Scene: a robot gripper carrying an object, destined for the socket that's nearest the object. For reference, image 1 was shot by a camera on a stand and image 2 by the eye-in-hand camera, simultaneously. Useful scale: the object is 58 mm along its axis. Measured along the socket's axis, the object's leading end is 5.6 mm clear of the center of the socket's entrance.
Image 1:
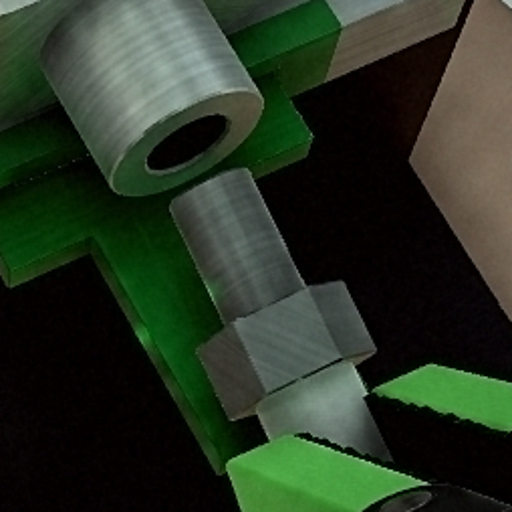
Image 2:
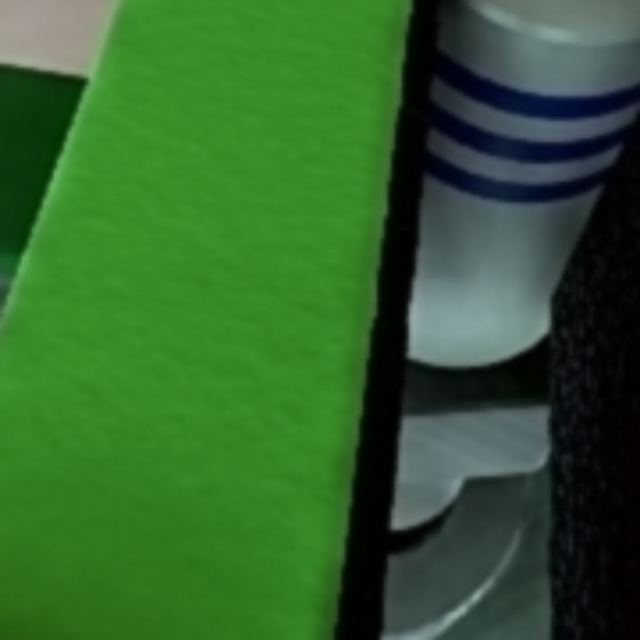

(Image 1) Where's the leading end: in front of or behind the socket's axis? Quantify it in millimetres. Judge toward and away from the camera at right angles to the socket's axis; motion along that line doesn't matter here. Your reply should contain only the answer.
0 mm

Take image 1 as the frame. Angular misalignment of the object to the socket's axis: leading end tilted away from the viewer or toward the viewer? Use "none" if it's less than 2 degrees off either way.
Toward

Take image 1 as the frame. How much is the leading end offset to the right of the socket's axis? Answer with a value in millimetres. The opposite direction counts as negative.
-1
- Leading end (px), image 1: (207, 186)
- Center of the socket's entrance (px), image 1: (187, 144)
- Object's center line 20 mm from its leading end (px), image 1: (284, 346)
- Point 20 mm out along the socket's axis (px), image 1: (274, 290)
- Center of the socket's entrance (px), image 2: (368, 470)
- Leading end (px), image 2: (383, 448)
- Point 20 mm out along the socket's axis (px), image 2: (394, 391)
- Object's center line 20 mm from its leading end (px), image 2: (435, 294)
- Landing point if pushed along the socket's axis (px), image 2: (376, 467)
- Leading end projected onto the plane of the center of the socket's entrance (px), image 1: (183, 146)

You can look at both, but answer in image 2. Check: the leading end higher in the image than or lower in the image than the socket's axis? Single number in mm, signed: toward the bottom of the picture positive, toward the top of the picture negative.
0
